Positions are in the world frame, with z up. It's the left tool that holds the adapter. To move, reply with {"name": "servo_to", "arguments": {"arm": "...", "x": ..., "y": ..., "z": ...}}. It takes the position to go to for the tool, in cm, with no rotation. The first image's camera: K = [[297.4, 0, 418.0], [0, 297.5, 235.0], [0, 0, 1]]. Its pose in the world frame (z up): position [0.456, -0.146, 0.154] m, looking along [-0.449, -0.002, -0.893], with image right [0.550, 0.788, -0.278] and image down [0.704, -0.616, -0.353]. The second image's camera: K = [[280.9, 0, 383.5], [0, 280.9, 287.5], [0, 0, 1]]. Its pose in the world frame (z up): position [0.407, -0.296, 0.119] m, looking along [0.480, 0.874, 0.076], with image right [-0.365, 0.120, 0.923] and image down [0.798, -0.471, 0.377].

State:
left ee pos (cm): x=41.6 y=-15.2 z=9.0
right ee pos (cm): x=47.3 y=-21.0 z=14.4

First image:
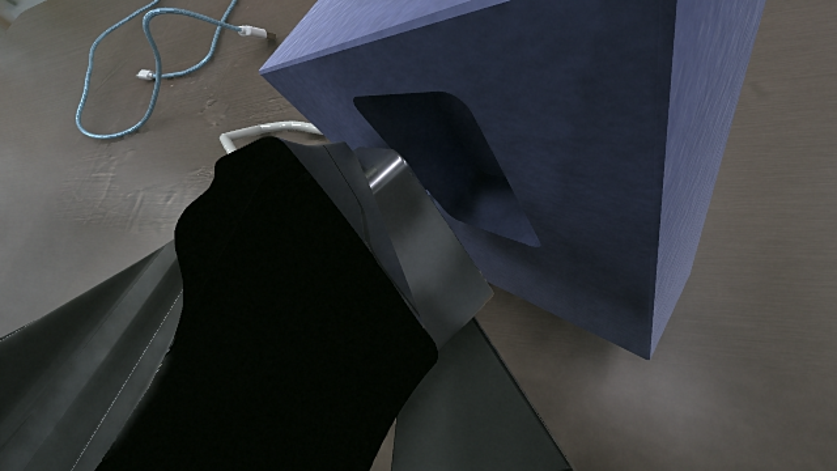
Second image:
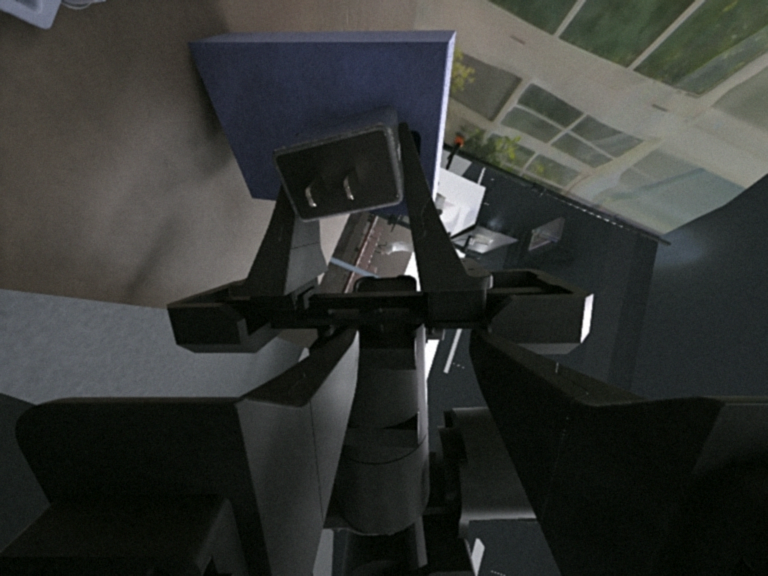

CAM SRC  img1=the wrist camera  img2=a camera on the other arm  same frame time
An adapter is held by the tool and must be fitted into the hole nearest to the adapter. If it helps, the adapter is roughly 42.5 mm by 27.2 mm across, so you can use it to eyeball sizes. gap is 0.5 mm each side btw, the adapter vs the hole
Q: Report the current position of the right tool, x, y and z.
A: x=47.3 y=-21.0 z=14.4

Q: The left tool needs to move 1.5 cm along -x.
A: {"name": "servo_to", "arguments": {"arm": "left", "x": 40.1, "y": -15.2, "z": 9.0}}

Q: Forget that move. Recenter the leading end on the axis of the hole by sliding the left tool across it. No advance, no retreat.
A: {"name": "servo_to", "arguments": {"arm": "left", "x": 42.1, "y": -15.0, "z": 10.0}}
